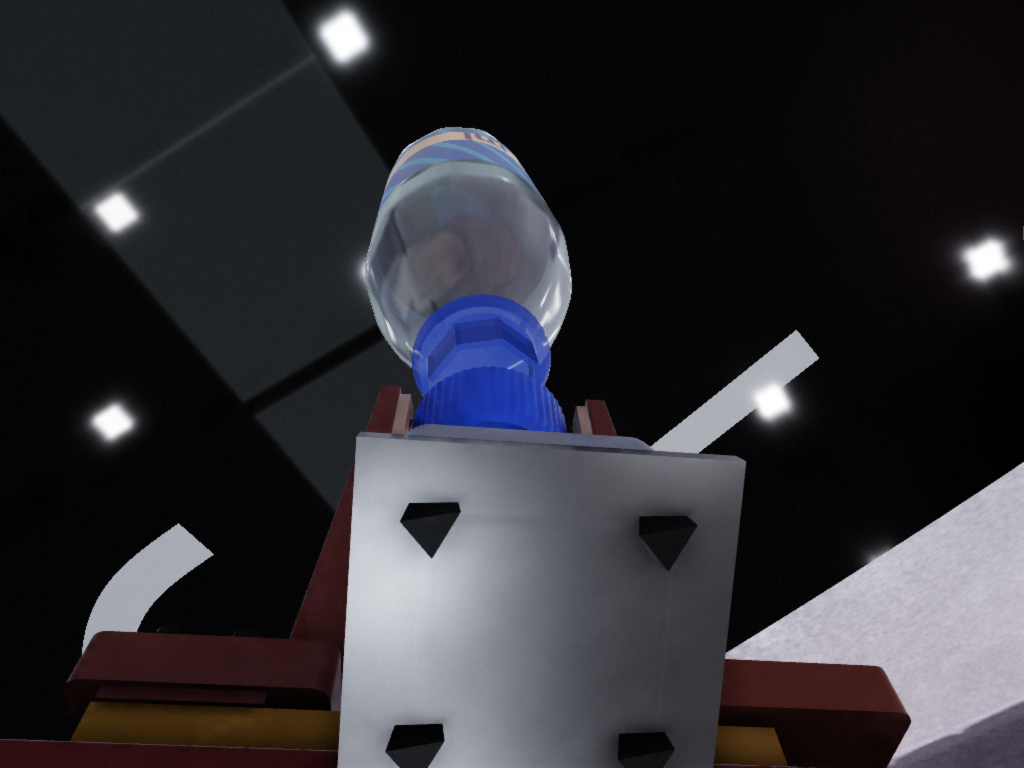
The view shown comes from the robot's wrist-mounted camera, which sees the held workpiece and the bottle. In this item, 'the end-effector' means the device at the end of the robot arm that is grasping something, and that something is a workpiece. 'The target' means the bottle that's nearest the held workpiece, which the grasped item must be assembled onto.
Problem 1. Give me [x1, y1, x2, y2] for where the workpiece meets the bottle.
[340, 310, 600, 570]
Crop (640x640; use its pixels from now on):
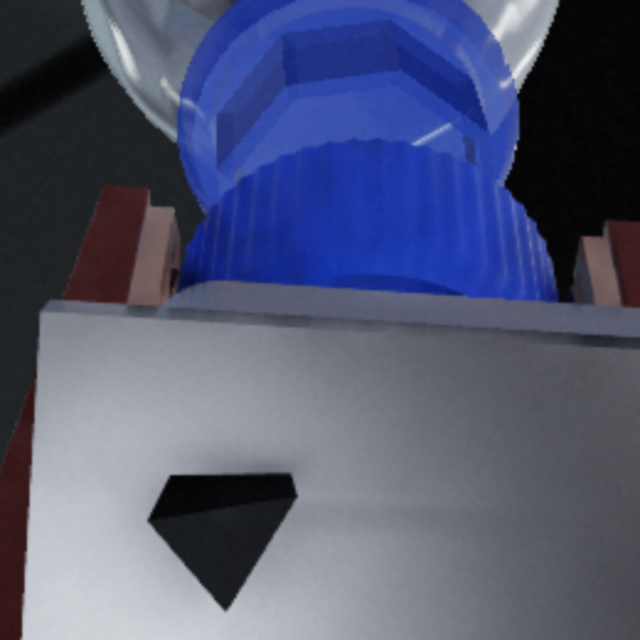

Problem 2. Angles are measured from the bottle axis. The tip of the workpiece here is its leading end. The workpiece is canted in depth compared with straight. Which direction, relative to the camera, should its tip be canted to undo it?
Away from the camera

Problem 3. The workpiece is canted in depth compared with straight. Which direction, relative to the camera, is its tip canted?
Toward the camera

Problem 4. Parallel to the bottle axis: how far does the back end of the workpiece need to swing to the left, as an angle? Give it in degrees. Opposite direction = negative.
-4

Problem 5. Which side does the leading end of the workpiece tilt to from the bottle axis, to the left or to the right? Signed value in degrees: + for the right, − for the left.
4

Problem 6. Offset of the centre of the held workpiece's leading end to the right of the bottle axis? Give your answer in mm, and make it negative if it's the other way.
-0.6

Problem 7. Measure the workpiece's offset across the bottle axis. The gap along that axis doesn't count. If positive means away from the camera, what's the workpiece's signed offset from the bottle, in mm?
+3.0 mm

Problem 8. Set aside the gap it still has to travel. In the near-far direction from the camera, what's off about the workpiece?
It's too far from the camera.
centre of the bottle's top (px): (360, 202)
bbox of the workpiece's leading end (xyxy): [178, 139, 555, 446]
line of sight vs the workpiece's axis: 35°
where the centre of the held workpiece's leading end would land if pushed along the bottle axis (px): (358, 234)
